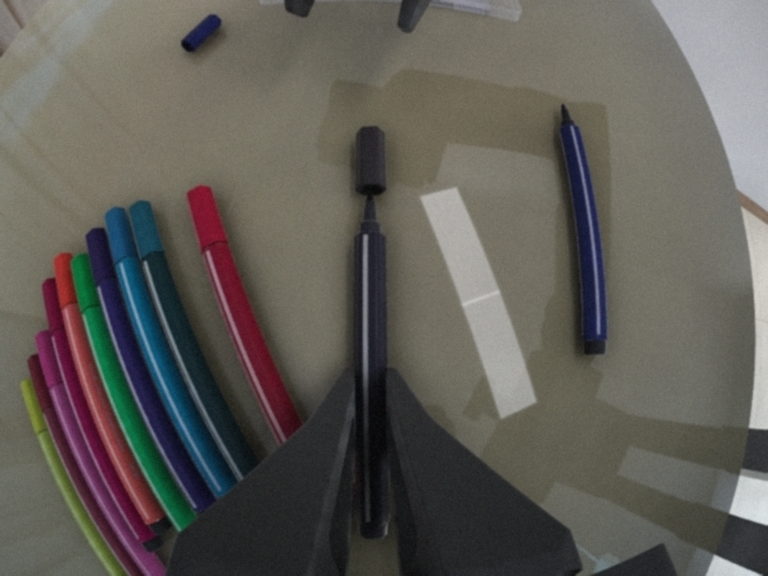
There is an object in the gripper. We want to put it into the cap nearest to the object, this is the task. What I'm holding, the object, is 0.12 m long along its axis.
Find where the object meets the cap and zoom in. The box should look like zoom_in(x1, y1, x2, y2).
zoom_in(310, 160, 430, 280)
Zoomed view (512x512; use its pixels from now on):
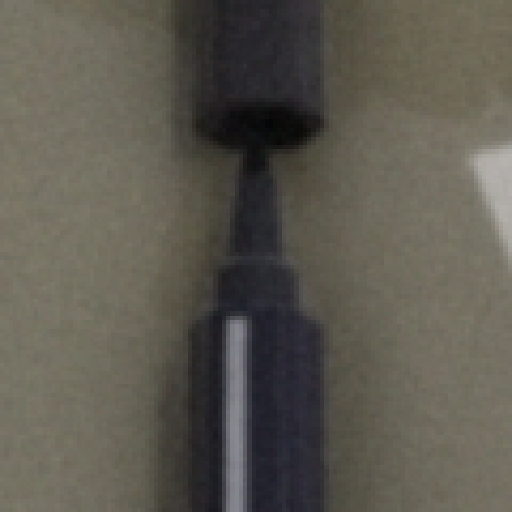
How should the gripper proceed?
It's lined up and straight, so guide it straight in.
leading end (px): [256, 133]
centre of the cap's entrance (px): [260, 128]
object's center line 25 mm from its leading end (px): [255, 413]
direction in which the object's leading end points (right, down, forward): [-0.01, -0.97, 0.22]
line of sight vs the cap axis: 62°
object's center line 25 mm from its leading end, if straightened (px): [260, 415]
